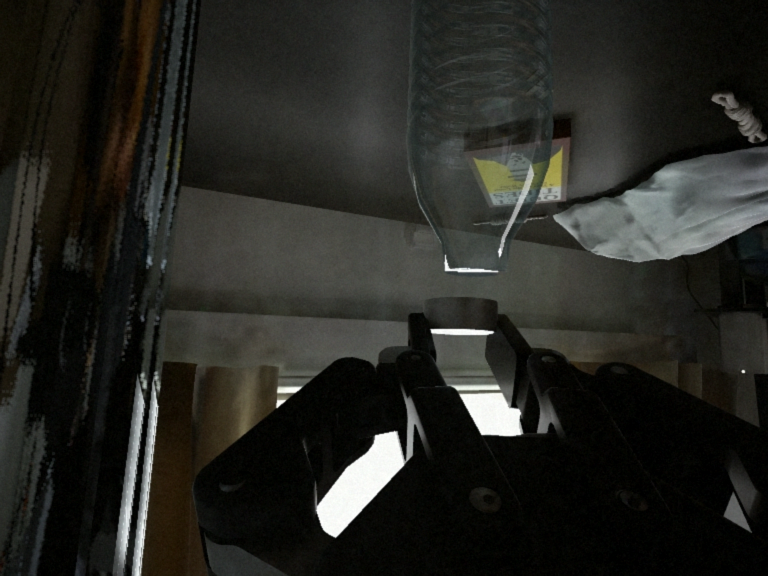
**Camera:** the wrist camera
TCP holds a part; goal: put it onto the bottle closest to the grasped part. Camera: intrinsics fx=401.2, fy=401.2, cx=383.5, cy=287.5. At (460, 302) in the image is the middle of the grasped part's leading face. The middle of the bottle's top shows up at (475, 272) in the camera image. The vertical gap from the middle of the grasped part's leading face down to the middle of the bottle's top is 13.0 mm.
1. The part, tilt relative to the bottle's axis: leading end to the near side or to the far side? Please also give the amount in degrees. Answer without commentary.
Far side, 2.8°
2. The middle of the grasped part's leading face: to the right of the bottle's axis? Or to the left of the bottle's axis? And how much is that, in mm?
Left, 6.0 mm
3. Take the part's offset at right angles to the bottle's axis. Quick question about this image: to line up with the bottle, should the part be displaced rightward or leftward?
It should be displaced rightward.
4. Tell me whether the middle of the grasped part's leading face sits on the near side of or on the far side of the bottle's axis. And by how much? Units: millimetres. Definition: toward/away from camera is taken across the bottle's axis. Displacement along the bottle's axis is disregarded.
Can't tell exactly from this view: probably between 11.0 mm to the near side and 0.0 mm. A closer look or another angle would help.
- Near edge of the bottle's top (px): (475, 266)
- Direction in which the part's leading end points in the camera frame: [0.04, -0.98, 0.18]
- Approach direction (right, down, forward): [0.04, -0.99, 0.13]
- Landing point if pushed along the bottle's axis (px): (460, 271)
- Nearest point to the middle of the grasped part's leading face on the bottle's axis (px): (474, 303)
